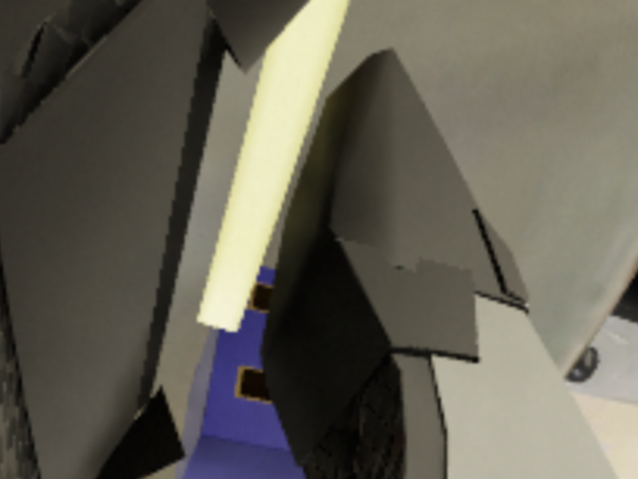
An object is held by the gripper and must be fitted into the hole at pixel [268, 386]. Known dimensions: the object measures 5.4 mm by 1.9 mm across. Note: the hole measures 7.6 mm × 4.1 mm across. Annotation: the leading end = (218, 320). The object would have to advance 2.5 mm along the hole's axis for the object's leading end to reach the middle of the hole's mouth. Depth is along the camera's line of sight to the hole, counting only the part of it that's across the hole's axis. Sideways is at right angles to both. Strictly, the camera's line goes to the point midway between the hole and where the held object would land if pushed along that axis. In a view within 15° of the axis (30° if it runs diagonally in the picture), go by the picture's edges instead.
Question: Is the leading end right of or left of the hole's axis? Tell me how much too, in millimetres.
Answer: 9.7 mm left
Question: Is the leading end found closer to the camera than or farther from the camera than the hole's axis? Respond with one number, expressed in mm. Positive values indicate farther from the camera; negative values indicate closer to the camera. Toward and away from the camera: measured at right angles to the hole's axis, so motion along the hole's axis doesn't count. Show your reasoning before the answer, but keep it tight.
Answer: Leading end at (218, 320), hole at (268, 386)
Gap along the axis ≈ 2.5 mm
Pushed straight in, it lands at (215, 329)
Its miss has a component of 32.5 px farther from the camera
Scale that way ≈ 6.49 px/mm
Offset = 32.5 / 6.49 = 5.0 mm
=> 5.0
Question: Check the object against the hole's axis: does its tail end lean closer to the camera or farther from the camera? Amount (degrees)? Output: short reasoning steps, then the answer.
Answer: Leading end at (218, 320)
30 mm back along its center line: (264, 169)
If it were straight, that would be at (264, 175)
The difference has a component of 5.4 px farther from the camera
At about 7.26 px/mm, that's 5.4 / 7.26 = 0.7 mm
Its tail end leans asin(0.7 / 30) = 1° that way, so its leading end points closer to the camera
=> 1° farther
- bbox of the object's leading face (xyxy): [197, 309, 239, 332]
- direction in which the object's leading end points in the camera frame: [-0.13, 0.65, 0.75]
